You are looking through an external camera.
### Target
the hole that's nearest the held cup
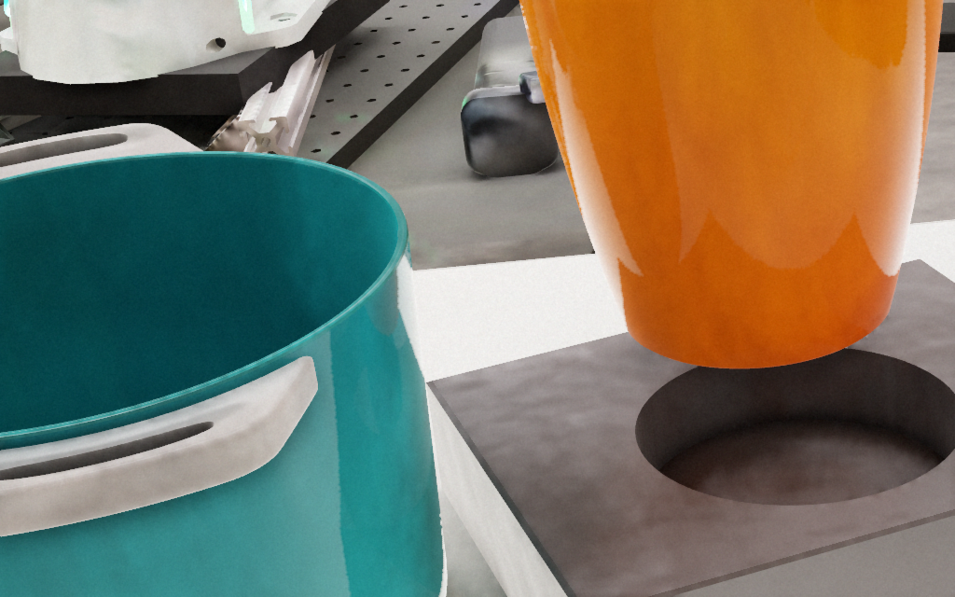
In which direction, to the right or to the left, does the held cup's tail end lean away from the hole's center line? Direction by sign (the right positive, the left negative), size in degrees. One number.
-0.7

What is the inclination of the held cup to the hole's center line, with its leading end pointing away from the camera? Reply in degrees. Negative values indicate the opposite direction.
0.3

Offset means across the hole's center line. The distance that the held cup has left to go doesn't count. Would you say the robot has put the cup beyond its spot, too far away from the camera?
Yes
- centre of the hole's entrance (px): (797, 419)
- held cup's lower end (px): (756, 310)
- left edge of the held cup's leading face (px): (623, 319)
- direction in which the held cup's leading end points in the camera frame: [0.13, 0.90, 0.42]
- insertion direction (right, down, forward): [0.12, 0.90, 0.41]
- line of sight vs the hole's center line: 61.0 deg
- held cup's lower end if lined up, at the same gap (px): (793, 354)
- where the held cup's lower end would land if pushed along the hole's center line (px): (760, 372)
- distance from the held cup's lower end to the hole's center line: 21.0 mm
